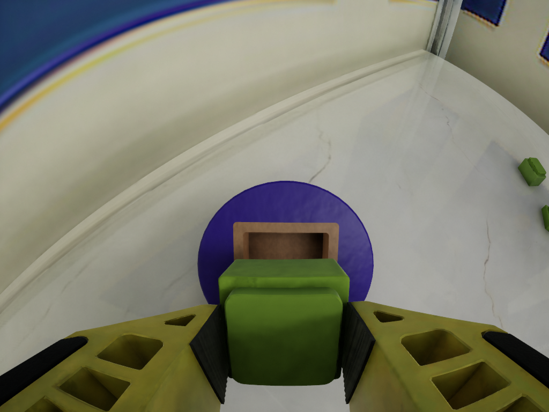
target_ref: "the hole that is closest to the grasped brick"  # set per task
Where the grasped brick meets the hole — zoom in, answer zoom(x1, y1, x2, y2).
zoom(210, 160, 440, 390)
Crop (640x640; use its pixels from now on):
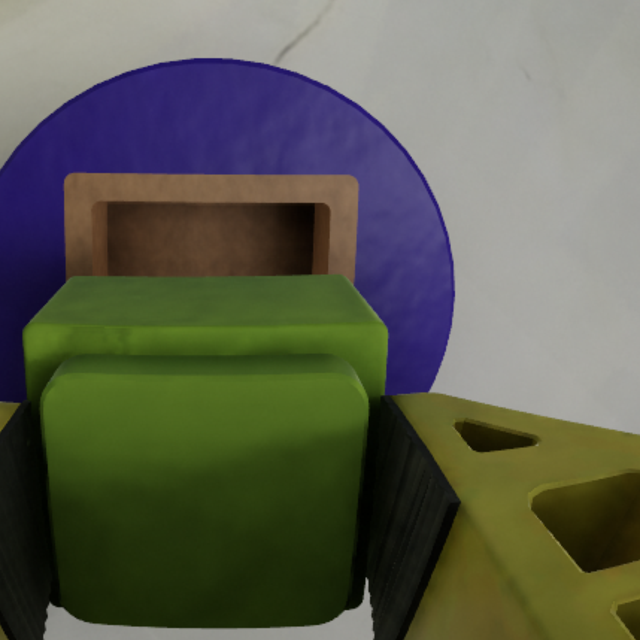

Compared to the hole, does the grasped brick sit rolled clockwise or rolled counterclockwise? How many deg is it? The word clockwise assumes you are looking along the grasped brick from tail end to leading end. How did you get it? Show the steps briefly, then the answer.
Across its leading end, its midline runs from [72, 403] to [344, 403]
Matched to the hole, that would run from [72, 401] to [343, 405]
So it's rolled about 1° counterclockwise
So: counterclockwise, 1°

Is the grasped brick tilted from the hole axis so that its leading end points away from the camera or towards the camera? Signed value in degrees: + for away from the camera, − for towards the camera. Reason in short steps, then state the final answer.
If it were straight, the grasped brick would be seen about 27° from end-on
It's seen about 24° from end-on
Its tail end leans 27 - 24 = 3° towards the camera, so its leading end points away from the camera
So: 3

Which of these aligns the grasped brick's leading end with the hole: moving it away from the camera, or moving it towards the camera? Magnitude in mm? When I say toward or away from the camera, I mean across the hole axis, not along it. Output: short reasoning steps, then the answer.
Leading end at [208, 407], hole at [209, 316]
Gap along the axis ≈ 20.8 mm
Pushed straight in, it lands at [208, 342]
Its miss has a component of 25.7 px away from the camera
Scale that way ≈ 6.45 px/mm
Offset = 25.7 / 6.45 = 4.0 mm
So: towards, 4.0 mm

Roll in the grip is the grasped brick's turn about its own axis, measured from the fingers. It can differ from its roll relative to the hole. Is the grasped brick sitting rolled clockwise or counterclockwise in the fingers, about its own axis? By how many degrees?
clockwise, 1°

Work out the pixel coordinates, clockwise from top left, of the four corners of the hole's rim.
[91, 200], [330, 202], [318, 418], [97, 415]

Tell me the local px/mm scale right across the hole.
7.0

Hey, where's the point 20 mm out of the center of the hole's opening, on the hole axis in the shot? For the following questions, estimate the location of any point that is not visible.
[209, 373]

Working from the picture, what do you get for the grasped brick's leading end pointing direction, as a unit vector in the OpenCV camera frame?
[0.05, -0.02, 1.00]

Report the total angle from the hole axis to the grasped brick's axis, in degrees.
3°
